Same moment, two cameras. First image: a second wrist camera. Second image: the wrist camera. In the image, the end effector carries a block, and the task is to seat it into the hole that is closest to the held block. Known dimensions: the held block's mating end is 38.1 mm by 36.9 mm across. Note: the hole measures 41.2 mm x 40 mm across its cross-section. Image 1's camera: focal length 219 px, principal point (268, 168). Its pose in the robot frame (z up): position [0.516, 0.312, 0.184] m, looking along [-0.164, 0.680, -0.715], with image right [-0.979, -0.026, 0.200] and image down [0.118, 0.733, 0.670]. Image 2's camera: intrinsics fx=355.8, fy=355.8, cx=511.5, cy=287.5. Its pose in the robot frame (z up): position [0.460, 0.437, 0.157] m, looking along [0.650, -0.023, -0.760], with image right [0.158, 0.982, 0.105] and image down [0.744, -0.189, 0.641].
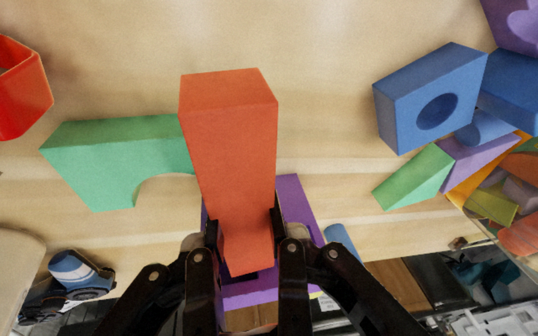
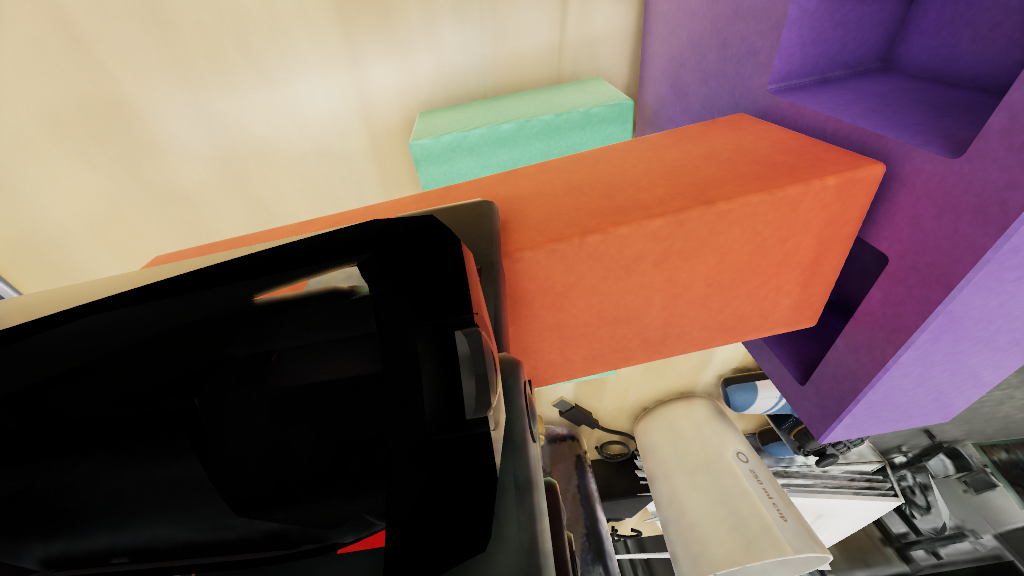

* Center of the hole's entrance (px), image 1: (233, 258)
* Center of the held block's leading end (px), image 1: (249, 250)
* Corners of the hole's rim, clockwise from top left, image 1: (209, 240), (252, 233), (259, 278), (209, 288)
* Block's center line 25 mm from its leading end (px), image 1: (247, 237)
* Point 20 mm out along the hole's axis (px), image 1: (230, 247)
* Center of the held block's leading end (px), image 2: (778, 214)
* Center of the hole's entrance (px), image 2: (773, 272)
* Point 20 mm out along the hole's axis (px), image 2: (692, 287)
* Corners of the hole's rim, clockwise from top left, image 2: (745, 162), (893, 257), (802, 388), (712, 280)
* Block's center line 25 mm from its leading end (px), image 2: (670, 239)
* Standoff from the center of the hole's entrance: 1.0 mm
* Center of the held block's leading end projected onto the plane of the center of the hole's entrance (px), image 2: (783, 213)
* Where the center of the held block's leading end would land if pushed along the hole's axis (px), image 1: (249, 251)
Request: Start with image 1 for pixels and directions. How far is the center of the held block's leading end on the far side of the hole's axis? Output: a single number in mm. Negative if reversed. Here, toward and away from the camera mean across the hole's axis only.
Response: 3.5
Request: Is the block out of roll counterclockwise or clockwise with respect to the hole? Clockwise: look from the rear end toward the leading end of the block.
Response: Counterclockwise
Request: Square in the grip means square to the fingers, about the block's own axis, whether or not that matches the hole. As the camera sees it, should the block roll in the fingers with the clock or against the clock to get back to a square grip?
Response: with the clock
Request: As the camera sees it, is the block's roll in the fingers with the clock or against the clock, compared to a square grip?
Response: against the clock
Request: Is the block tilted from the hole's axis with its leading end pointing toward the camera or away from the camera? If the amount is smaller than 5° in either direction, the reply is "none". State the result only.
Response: none
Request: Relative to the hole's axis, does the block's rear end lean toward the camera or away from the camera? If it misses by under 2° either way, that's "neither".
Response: neither
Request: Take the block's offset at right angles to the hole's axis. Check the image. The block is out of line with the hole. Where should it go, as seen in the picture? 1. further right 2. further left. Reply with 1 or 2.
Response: 2
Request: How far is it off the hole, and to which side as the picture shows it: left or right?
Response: 14.7 mm to the right
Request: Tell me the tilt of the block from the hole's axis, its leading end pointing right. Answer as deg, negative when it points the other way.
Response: 2
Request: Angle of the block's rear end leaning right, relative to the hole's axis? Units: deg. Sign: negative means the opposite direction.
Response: -2
